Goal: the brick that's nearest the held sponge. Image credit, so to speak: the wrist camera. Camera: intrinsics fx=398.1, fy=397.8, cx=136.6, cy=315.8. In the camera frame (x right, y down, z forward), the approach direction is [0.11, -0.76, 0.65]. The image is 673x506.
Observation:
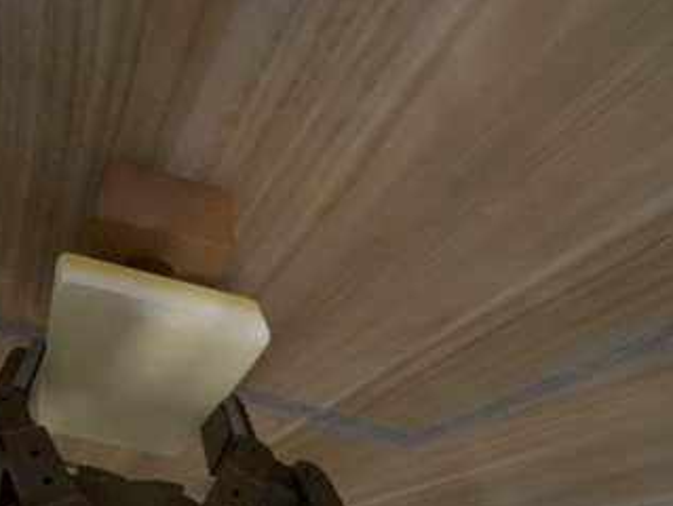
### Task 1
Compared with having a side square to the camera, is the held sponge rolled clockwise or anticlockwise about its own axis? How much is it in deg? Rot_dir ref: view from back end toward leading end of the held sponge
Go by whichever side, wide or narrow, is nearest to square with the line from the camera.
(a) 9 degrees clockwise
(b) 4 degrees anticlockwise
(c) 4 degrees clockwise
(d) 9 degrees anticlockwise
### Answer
a

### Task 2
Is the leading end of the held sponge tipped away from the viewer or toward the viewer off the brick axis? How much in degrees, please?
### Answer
3 degrees away

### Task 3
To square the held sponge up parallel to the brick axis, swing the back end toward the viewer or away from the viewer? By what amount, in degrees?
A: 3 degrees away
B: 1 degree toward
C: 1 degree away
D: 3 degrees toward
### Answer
A

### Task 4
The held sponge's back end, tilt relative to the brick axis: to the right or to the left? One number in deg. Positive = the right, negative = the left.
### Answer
0

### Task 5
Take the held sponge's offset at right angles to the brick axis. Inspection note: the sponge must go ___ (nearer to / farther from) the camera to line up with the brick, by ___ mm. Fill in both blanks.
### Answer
Nearer to, 9 mm

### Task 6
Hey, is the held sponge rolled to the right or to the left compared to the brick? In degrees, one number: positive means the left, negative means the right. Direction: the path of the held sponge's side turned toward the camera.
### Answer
-1

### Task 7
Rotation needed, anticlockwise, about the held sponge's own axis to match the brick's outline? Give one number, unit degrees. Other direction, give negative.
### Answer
1
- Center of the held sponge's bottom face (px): (129, 358)
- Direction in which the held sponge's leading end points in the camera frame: [0.10, -0.73, 0.68]
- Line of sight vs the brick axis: 50 degrees
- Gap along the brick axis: 15 mm
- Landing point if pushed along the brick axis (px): (133, 331)
